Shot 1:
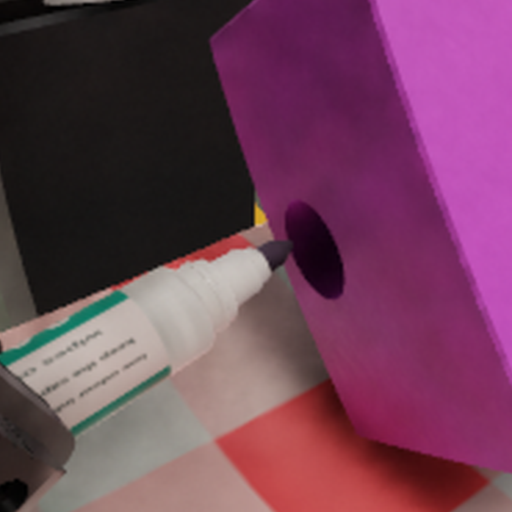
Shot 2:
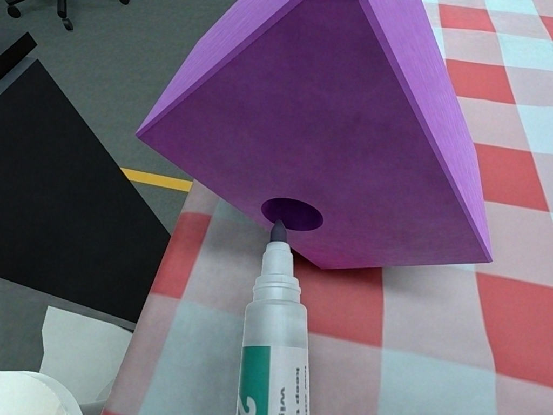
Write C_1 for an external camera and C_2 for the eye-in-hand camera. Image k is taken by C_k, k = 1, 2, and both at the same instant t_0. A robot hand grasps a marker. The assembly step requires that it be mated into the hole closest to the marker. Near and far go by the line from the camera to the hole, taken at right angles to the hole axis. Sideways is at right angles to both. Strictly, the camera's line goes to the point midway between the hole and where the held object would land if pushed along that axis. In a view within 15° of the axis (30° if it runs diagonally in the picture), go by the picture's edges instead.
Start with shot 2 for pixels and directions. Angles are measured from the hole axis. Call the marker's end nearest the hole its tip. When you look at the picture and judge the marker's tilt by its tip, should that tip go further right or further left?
The tip should go further right.
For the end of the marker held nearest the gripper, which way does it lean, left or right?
right
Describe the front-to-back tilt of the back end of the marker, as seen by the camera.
Leaning toward the camera
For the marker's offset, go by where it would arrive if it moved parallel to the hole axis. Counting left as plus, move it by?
-3.5 mm
